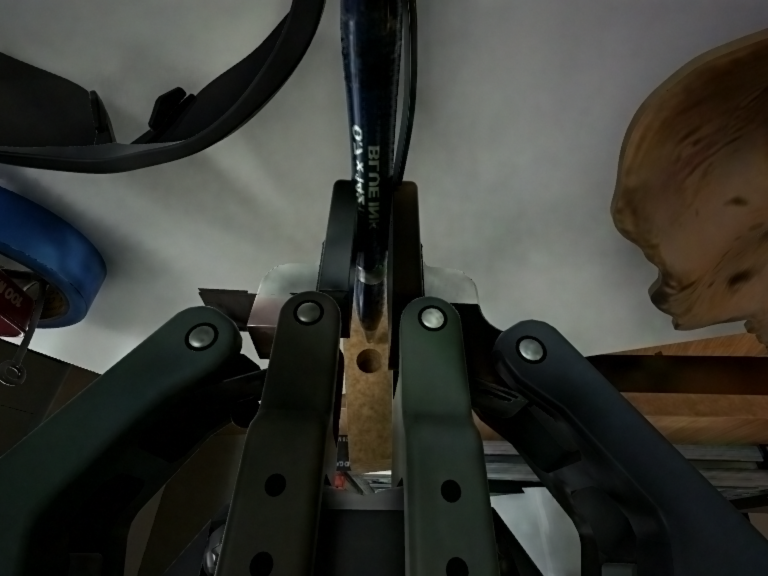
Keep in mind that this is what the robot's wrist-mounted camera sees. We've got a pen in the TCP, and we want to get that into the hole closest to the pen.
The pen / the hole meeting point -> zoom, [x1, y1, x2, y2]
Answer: [310, 280, 410, 380]
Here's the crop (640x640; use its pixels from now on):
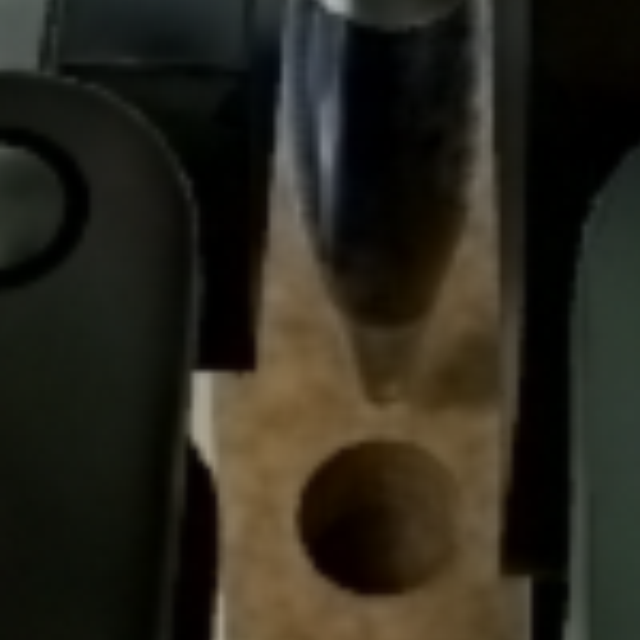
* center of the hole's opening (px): [381, 516]
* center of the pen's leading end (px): [382, 391]
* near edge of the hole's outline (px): [384, 596]
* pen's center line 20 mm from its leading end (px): [383, 248]
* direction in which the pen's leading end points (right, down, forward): [-0.03, 0.56, 0.82]
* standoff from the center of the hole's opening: 5.0 mm
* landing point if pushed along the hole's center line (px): [383, 423]

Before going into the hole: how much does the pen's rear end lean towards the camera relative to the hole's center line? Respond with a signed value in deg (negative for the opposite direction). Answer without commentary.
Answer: 0

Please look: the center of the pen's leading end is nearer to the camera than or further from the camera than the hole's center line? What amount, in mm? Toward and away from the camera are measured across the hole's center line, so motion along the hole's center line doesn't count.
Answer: 7.1 mm further

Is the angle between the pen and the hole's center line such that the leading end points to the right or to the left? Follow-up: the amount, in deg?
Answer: 1° left

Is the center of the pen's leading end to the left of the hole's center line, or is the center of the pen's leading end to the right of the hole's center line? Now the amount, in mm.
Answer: 0.4 mm right
